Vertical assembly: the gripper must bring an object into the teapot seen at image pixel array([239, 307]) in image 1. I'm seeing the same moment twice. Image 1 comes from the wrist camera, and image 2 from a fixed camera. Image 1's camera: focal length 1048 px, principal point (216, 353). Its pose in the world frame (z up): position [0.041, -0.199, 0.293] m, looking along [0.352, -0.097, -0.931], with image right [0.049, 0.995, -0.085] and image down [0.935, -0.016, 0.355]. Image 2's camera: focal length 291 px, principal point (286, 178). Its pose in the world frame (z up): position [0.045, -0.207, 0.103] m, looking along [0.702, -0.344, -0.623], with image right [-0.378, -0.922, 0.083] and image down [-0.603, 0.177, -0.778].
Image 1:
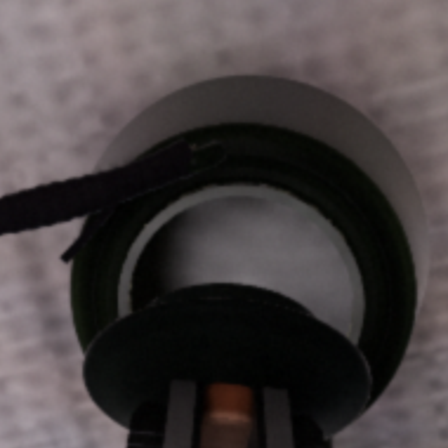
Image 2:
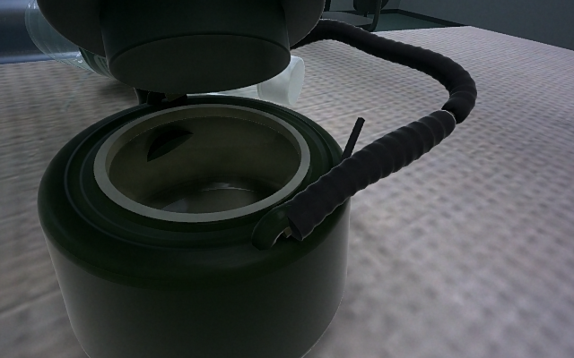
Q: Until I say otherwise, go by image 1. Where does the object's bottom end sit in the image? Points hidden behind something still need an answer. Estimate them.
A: (229, 338)

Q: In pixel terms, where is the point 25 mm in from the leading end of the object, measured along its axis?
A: (222, 439)

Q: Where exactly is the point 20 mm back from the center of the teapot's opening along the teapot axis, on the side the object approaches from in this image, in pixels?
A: (234, 336)

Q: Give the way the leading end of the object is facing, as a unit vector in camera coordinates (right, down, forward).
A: [0.06, -0.85, 0.53]

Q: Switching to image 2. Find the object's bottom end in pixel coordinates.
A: (206, 71)

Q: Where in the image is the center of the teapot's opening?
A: (209, 146)

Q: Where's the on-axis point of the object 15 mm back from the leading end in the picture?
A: (197, 9)

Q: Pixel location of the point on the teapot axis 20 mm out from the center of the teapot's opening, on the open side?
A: (203, 79)

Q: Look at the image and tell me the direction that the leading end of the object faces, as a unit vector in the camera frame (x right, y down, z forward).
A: [0.14, 0.99, 0.07]

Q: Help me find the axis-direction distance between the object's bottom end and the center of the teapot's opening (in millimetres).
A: 22 mm

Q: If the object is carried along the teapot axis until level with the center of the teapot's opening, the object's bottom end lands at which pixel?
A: (213, 146)

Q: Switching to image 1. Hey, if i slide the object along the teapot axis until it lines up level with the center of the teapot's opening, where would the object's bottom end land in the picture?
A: (235, 307)

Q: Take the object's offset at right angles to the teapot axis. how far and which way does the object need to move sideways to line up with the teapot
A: 1 mm right

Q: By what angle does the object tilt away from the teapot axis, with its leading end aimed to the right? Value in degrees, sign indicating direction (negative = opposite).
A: -7.0

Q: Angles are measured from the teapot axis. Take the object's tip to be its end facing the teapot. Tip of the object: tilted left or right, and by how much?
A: Left by 7.0°

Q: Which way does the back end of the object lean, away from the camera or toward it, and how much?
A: Away from the camera, 36.4 degrees.

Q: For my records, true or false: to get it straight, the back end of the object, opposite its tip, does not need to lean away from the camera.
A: True
